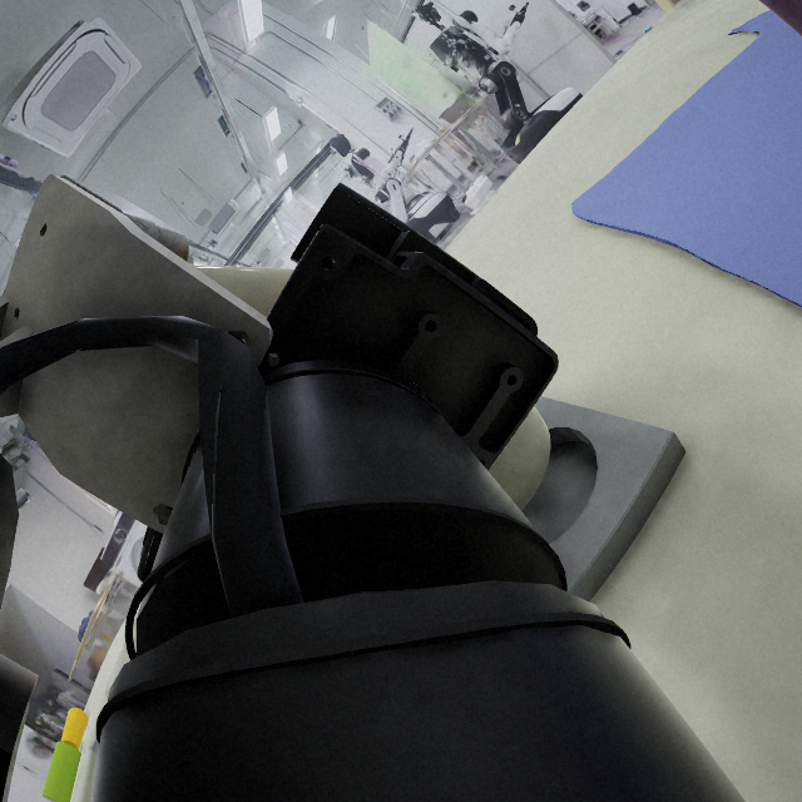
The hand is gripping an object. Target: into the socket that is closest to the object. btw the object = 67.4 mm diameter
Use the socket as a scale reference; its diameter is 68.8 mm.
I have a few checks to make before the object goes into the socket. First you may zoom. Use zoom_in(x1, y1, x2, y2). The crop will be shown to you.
zoom_in(430, 360, 690, 620)
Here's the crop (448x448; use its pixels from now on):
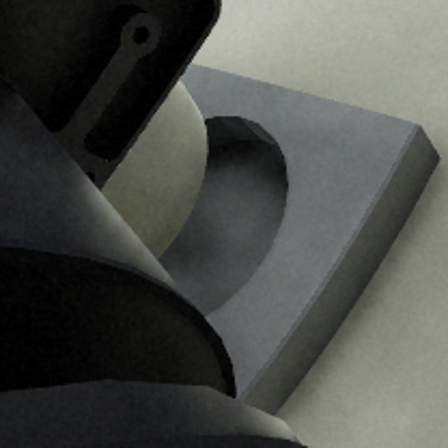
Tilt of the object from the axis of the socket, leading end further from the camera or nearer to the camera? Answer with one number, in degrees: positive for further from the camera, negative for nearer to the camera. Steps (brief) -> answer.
If it were straight, the object would be seen about 53° from end-on
It's seen about 59° from end-on
Its rear end leans 59 - 53 = 6° further from the camera, so its leading end points nearer to the camera
Answer: -6
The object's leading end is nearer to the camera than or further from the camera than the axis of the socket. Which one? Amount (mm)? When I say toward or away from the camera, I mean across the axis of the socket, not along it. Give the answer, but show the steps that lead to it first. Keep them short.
Leading end at (134, 189), socket at (181, 218)
Gap along the axis ≈ 9.9 mm
Pushed straight in, it lands at (155, 205)
Its miss has a component of 29.1 px further from the camera
Scale that way ≈ 2.19 px/mm
Offset = 29.1 / 2.19 = 13.3 mm
Answer: further, 13.3 mm
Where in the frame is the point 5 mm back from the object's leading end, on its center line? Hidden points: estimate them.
(121, 182)
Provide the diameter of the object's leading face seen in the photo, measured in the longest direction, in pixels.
211 px
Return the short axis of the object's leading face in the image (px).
109 px
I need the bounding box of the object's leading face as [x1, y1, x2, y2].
[71, 95, 209, 288]
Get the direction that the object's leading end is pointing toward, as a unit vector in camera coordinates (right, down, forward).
[0.86, 0.46, 0.23]
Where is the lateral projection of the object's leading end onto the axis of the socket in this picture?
(161, 202)
